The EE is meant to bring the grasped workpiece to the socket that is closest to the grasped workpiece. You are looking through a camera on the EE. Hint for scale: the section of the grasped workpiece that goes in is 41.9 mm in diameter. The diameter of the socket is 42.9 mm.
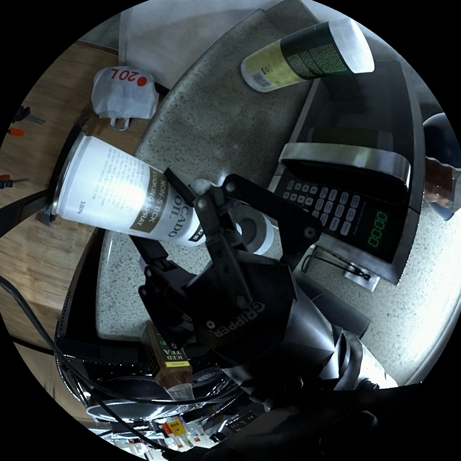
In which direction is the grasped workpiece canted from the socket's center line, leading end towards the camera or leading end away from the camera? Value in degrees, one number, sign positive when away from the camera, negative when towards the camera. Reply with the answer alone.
-6.6
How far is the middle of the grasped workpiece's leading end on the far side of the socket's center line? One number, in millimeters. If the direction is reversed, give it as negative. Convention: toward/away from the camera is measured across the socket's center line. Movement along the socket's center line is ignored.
10
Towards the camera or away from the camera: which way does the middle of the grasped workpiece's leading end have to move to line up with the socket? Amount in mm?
Towards, 10 mm
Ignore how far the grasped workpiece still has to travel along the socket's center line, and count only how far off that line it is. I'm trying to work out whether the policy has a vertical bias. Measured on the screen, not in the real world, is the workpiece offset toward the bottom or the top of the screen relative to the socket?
Bottom
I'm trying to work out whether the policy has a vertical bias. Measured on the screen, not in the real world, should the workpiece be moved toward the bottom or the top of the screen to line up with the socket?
Top
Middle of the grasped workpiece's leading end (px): (231, 233)
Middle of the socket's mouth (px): (241, 230)
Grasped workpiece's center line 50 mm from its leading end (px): (208, 225)
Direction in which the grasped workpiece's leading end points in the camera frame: [0.51, 0.20, 0.84]
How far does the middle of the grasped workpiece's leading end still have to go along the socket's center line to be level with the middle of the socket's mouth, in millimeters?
Hard to tell from this far: probably 0 to 20 mm. A closer look would help.
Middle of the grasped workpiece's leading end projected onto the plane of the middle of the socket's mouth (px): (233, 234)
